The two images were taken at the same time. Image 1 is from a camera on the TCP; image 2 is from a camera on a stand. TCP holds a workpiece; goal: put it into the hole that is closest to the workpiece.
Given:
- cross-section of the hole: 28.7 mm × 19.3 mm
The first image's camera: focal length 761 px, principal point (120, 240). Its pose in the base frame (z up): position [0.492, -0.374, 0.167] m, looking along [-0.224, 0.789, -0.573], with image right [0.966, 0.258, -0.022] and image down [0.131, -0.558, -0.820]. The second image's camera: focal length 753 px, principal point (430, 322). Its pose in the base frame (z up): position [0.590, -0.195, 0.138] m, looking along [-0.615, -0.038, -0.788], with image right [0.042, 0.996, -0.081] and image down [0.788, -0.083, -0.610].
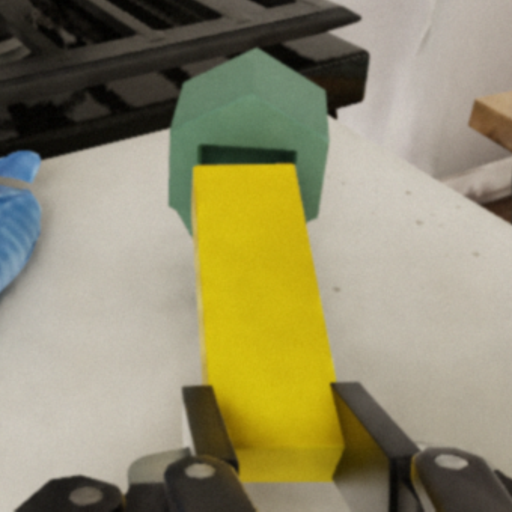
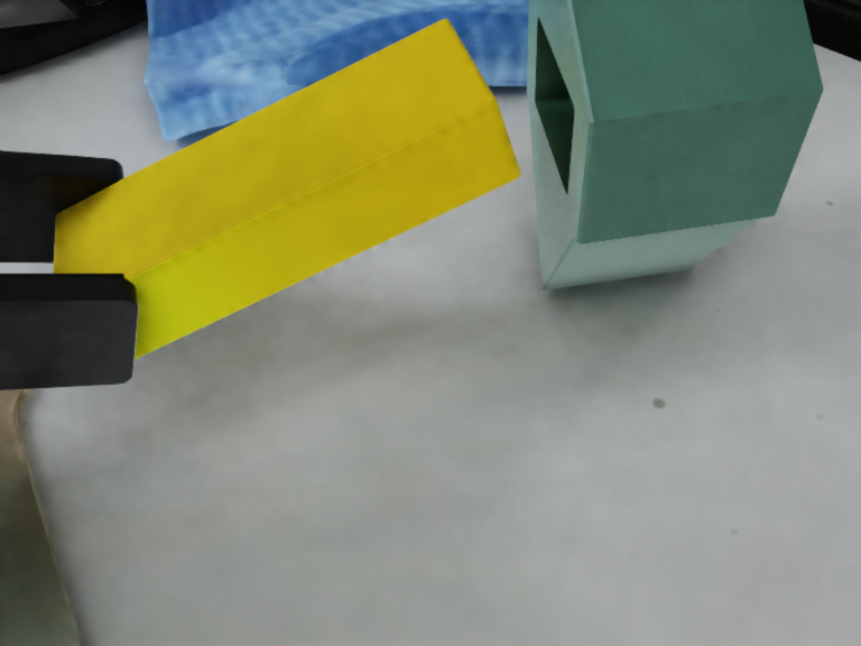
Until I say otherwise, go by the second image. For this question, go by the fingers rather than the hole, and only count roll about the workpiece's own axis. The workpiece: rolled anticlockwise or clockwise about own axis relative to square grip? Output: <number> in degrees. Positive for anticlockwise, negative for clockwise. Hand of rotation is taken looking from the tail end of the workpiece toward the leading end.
1
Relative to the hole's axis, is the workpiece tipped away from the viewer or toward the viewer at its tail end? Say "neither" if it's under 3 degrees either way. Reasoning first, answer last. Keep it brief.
If it were straight, the workpiece would be seen about 83° from end-on
It's seen about 85° from end-on
Its tail end leans 85 - 83 = 2° away from the viewer, so its leading end points toward the viewer
So: neither
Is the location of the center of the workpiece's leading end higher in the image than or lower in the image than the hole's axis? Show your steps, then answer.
Leading end at (484, 95), hole at (552, 105)
Gap along the axis ≈ 12.3 mm
Pushed straight in, it lands at (552, 85)
Its miss has a component of 18.9 px toward the top of the picture
Scale that way ≈ 5.74 px/mm
Offset = 18.9 / 5.74 = 3.3 mm
So: Higher
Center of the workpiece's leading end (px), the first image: (241, 186)
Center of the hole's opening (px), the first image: (244, 176)
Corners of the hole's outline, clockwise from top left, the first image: (197, 143), (297, 150), (290, 207), (195, 199)
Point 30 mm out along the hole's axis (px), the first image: (239, 232)
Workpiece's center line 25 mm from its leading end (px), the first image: (249, 254)
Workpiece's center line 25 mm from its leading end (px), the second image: (359, 156)
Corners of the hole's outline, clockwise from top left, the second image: (537, 14), (574, 108), (567, 197), (534, 102)
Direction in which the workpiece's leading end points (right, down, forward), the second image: [0.91, -0.42, -0.09]
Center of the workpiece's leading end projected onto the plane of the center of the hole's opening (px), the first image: (243, 165)
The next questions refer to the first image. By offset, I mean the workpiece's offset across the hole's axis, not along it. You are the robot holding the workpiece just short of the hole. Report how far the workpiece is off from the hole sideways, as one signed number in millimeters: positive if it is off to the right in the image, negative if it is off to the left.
-0.8 mm
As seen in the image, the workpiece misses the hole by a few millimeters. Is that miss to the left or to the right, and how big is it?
To the left, 0.8 mm
